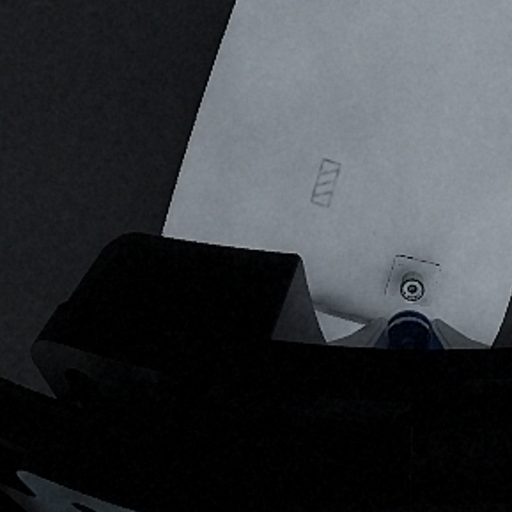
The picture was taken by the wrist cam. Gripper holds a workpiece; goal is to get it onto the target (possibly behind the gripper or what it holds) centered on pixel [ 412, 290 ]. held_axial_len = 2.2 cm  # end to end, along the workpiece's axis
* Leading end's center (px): (409, 332)
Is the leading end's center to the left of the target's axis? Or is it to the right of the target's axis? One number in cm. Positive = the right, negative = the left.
-0.06
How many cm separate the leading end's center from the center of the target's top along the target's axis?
Hard to tell from nearly end-on: about 2.00 to 4.10 cm. A side view would help.
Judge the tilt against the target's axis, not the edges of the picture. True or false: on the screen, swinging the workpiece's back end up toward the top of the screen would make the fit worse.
True
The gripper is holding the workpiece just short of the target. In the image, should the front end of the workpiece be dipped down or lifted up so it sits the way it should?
up
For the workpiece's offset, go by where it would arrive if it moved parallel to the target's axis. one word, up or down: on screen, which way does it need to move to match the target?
up
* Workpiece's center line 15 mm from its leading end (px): (408, 342)
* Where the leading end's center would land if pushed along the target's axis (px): (410, 306)
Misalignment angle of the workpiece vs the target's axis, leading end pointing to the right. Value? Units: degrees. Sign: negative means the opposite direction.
-0.7
